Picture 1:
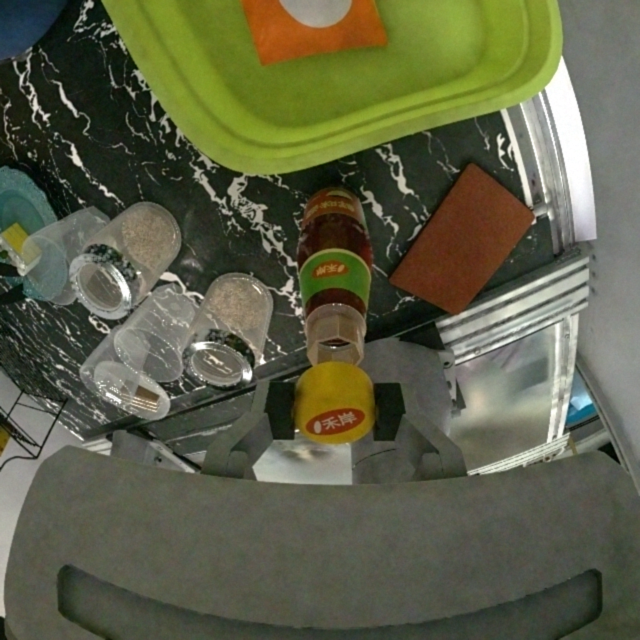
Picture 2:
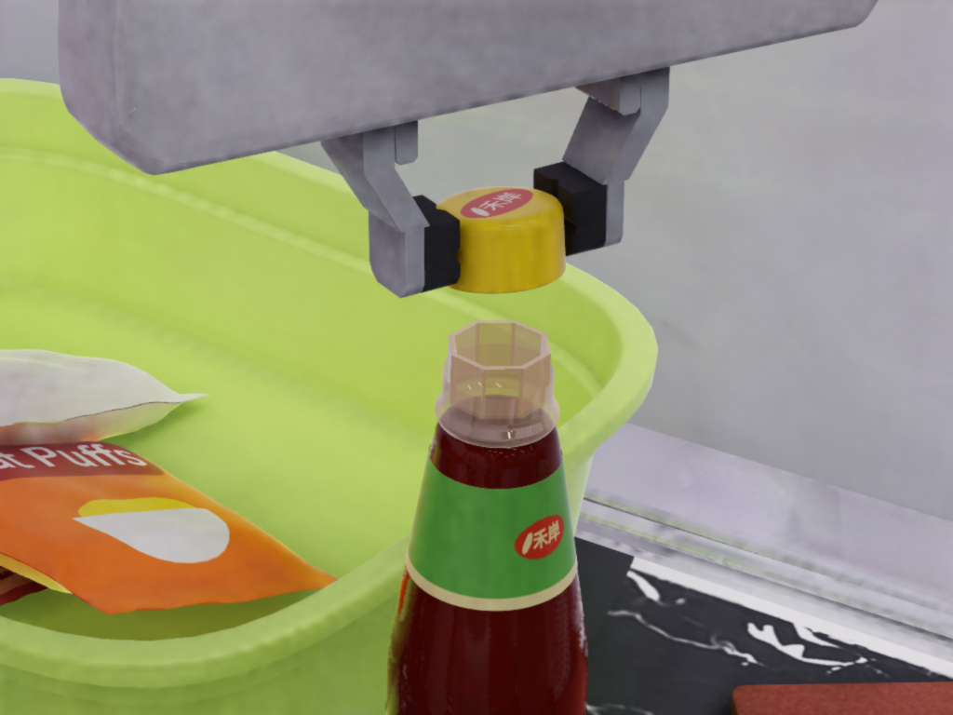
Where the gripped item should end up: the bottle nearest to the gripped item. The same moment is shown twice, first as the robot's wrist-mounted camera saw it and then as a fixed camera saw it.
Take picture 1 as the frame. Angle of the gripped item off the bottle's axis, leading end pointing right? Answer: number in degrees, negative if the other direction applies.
0
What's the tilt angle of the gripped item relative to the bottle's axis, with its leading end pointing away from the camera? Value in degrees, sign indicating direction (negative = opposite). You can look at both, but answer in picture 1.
+10
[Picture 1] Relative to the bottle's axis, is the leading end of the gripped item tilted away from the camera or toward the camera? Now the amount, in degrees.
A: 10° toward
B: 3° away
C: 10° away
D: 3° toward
C
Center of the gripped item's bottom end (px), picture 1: [334, 391]
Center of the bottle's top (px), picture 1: [335, 356]
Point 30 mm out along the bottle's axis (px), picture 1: [335, 412]
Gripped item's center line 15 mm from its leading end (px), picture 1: [334, 418]
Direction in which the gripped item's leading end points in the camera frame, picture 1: [0.03, -0.50, 0.86]
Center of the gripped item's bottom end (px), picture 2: [500, 271]
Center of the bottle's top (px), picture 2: [498, 344]
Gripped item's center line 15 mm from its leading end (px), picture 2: [497, 211]
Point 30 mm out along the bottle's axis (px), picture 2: [502, 232]
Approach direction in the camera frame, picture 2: [-0.03, 0.87, 0.50]
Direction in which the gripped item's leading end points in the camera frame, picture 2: [0.05, 0.93, 0.36]
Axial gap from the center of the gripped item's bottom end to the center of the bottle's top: 19.7 mm
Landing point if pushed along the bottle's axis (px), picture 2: [497, 344]
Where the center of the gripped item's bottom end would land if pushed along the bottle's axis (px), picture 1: [334, 356]
